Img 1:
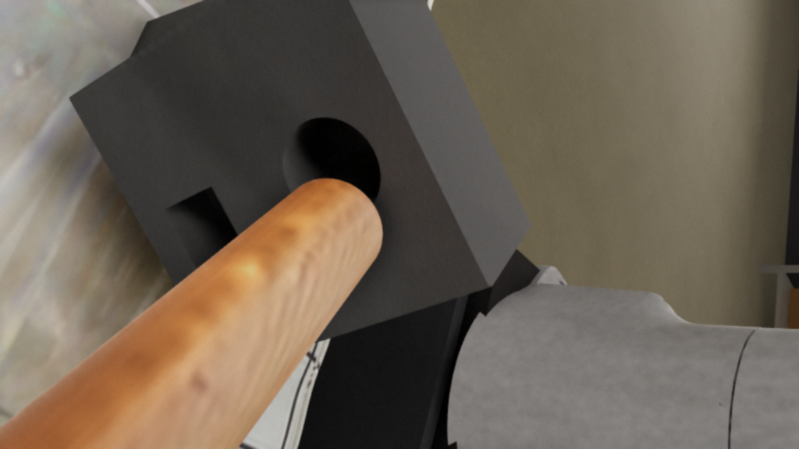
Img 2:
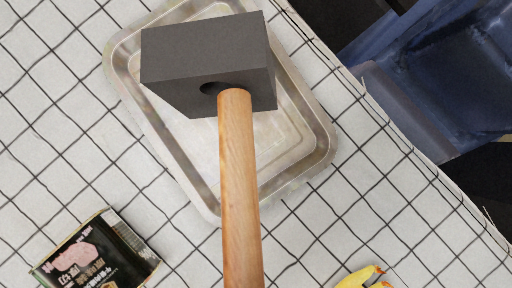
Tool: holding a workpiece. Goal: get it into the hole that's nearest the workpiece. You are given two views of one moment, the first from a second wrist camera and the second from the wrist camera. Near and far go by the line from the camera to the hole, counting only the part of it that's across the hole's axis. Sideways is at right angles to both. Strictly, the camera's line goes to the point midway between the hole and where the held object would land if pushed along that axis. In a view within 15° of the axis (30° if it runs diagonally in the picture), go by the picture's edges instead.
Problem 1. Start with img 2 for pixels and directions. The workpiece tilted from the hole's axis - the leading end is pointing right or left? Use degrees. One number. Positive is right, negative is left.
0
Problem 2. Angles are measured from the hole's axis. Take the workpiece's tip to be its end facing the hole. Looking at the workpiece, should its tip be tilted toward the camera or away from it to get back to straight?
toward
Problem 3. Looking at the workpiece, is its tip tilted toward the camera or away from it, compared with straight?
away
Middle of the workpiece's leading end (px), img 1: (333, 227)
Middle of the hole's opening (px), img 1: (330, 171)
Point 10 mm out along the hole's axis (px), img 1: (311, 183)
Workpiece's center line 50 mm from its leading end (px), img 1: (248, 316)
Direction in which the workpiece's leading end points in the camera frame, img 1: [0.24, -0.33, 0.91]
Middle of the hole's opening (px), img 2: (217, 88)
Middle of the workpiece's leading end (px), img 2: (234, 96)
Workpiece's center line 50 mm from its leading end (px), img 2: (237, 157)
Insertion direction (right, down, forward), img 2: [-0.06, -0.98, 0.21]
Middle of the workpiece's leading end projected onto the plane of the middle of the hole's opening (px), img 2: (233, 88)
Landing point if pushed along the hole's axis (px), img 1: (344, 218)
